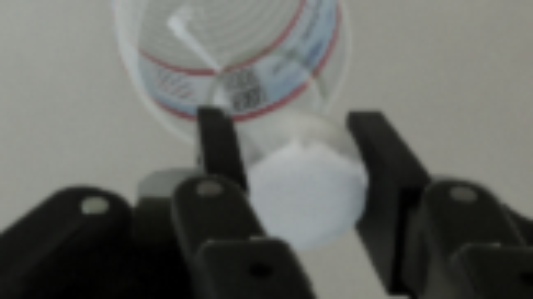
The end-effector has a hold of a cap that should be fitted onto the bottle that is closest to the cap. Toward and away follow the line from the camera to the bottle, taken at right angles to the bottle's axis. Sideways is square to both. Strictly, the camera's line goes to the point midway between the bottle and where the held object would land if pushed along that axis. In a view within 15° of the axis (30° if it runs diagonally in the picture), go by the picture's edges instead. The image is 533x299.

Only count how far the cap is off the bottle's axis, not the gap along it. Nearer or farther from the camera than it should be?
farther

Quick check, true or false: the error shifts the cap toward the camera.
False

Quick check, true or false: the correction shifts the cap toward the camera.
True

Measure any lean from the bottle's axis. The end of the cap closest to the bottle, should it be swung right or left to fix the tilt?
It should be swung left.

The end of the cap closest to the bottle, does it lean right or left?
It leans right.

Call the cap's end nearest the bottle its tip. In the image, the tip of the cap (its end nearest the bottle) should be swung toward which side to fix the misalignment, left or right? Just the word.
left
